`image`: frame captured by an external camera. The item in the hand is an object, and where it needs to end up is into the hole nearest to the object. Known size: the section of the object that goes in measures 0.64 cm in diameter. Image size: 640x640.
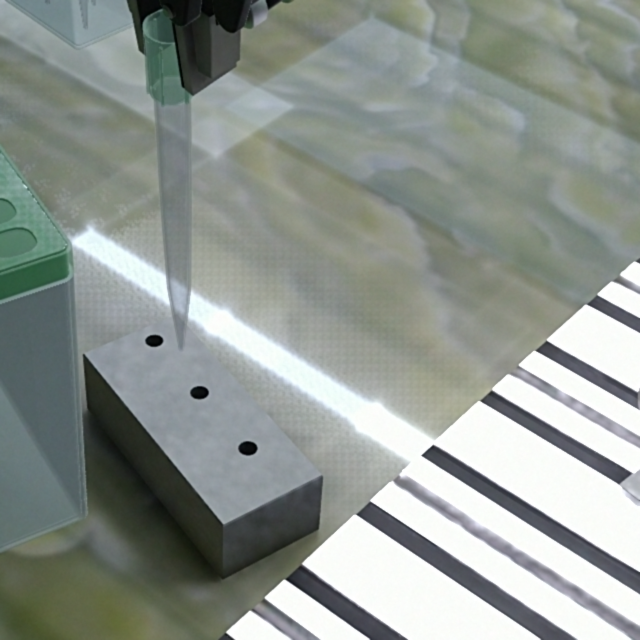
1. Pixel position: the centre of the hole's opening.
(199, 392)
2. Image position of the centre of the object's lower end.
(181, 349)
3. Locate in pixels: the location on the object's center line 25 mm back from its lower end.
(179, 306)
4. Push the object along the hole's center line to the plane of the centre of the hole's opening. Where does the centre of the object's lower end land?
(182, 399)
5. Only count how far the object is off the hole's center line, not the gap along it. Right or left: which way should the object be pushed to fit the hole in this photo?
It should be pushed to the right.
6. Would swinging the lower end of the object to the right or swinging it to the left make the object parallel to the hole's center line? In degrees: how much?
0°
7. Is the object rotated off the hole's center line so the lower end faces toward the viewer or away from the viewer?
away
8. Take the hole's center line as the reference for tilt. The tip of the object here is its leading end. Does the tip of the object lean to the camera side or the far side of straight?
It leans to the far side, by 9°.
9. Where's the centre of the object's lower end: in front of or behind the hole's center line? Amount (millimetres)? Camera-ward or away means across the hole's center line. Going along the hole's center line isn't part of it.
3 mm in front
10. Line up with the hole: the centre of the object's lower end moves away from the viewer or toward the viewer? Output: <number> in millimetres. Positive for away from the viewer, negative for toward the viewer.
3
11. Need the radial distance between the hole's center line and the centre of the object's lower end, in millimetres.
7
